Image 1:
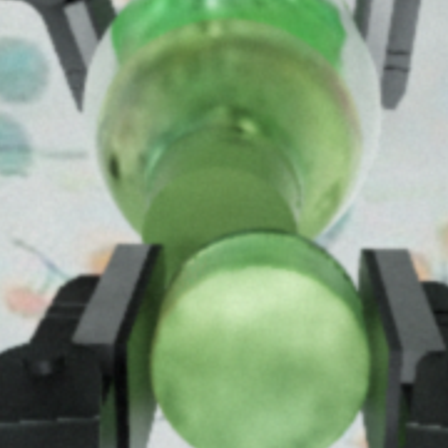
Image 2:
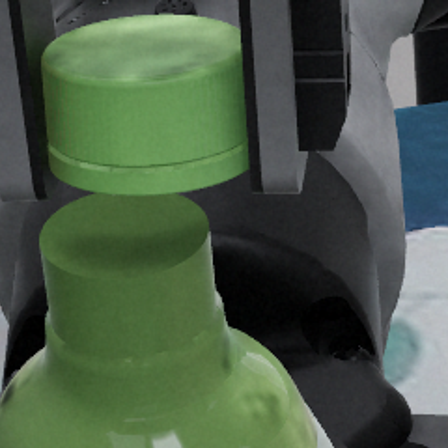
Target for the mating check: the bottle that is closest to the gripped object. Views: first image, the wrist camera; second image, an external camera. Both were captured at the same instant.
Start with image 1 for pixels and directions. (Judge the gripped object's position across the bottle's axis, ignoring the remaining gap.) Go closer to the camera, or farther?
Closer.

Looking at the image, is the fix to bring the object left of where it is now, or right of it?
The fix is to bring it left.

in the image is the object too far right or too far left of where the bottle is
too far right

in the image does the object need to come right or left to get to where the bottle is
left

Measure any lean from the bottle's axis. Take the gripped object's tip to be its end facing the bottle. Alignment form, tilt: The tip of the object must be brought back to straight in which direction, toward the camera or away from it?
The tip must be brought back 10° toward the camera.

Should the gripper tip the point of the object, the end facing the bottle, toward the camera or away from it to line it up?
Toward the camera
